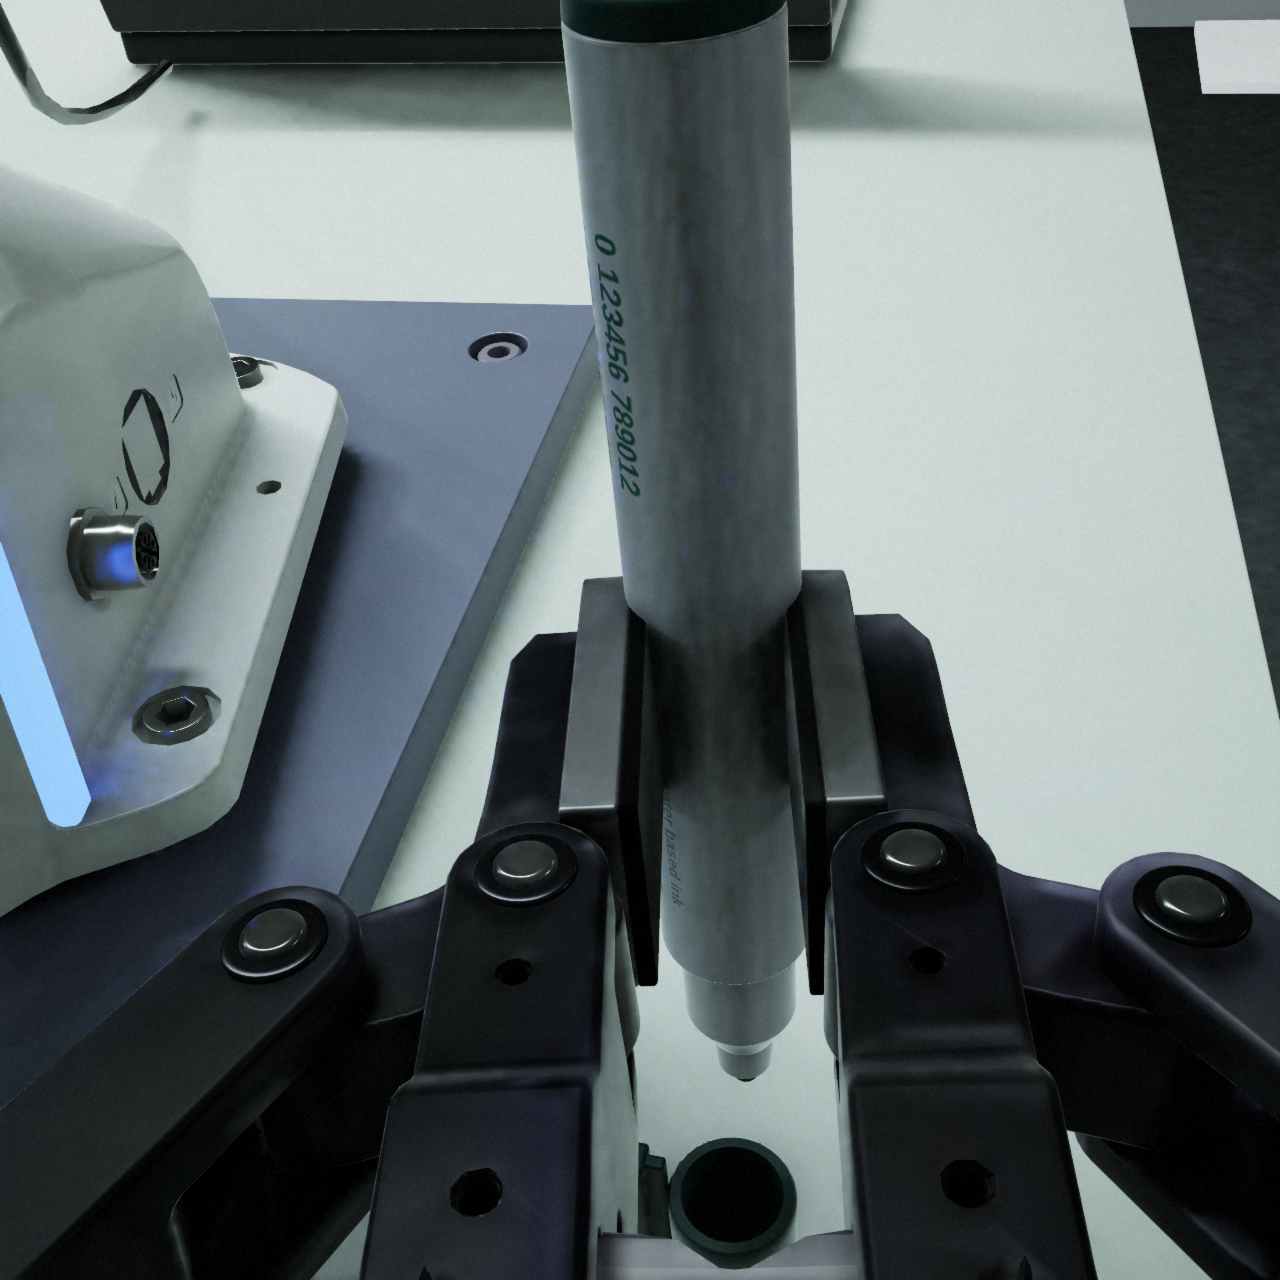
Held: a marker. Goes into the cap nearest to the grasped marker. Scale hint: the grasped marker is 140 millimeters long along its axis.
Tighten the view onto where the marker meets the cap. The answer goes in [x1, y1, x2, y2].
[560, 780, 1060, 1280]
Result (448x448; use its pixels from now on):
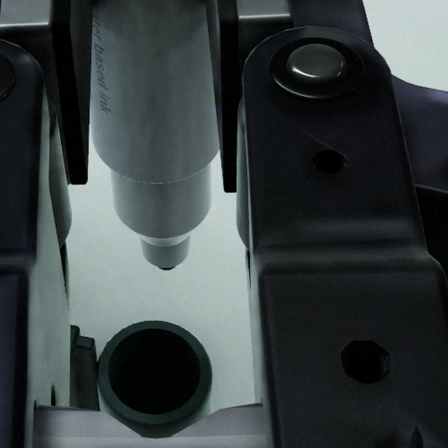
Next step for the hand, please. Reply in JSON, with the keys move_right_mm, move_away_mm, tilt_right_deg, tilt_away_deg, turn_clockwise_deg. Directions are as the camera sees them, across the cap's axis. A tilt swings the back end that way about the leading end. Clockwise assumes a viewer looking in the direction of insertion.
{"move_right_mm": -3.1, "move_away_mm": -6.6, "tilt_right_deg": 0, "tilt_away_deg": -1, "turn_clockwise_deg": 0}
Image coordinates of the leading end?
x=166, y=264
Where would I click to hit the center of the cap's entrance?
x=154, y=370
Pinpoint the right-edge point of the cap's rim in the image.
x=200, y=367
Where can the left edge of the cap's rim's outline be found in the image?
x=107, y=373
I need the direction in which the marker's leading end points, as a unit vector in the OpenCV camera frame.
[0.08, 0.78, 0.63]
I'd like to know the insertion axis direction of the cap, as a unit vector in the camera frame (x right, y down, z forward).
[0.09, 0.77, 0.64]
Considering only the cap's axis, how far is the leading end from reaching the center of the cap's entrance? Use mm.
17.5 mm
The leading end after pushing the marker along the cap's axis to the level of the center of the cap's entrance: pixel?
x=171, y=329
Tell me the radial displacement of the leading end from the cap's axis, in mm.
7.3
